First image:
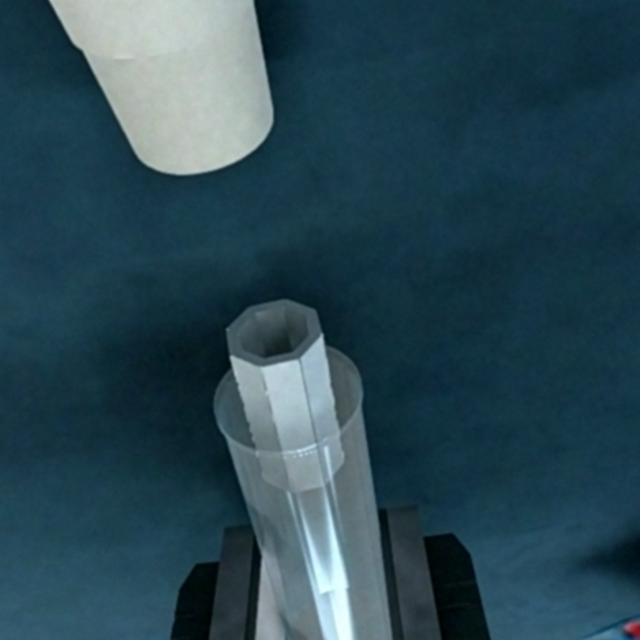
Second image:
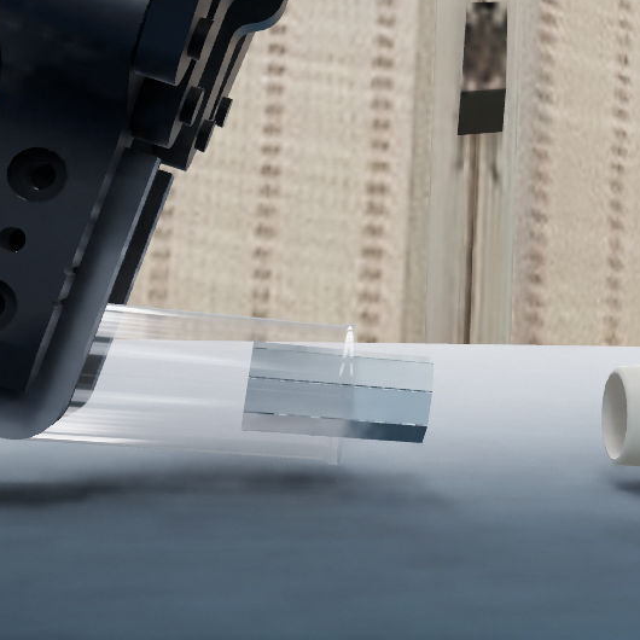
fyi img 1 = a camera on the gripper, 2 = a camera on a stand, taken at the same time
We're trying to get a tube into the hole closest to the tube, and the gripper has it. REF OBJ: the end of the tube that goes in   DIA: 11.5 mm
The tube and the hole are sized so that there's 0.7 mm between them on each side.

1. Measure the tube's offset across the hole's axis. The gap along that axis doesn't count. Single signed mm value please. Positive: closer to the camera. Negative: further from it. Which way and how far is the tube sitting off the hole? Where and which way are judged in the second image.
0.9
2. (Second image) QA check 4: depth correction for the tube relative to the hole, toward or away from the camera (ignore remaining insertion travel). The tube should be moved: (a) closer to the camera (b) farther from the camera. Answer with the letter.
b
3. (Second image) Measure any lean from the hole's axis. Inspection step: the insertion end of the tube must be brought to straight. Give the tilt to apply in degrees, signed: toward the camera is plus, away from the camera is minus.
-3°
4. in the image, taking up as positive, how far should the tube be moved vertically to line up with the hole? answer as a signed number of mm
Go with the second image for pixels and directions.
-2.5 mm
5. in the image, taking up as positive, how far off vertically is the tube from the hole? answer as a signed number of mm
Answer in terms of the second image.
+2.5 mm
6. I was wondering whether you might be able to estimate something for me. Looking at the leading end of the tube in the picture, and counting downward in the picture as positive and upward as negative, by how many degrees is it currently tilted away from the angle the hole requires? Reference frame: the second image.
+5°
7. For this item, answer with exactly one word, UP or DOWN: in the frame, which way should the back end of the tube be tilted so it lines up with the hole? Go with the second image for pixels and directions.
DOWN
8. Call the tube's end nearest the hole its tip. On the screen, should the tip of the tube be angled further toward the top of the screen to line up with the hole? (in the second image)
Yes
